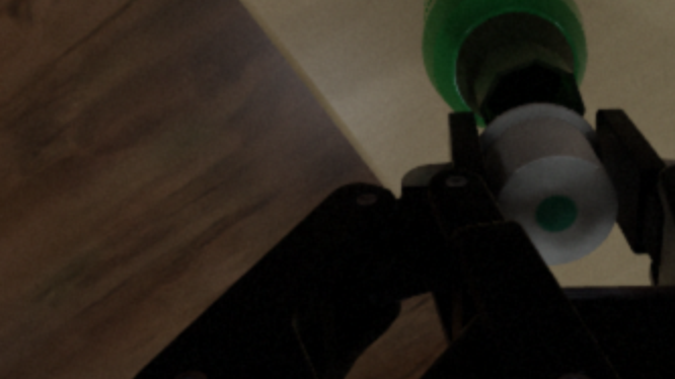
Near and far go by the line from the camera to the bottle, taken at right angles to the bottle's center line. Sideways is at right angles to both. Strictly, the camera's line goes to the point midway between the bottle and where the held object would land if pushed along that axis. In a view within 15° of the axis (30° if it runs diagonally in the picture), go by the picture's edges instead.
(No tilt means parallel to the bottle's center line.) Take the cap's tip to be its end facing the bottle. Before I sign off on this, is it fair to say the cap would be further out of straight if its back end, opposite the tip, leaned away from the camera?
Yes
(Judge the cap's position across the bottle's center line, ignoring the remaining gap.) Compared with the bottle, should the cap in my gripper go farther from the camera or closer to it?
It should go closer to the camera.
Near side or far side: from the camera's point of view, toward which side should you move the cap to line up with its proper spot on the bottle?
Near side
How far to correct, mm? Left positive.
-5 mm
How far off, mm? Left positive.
5 mm
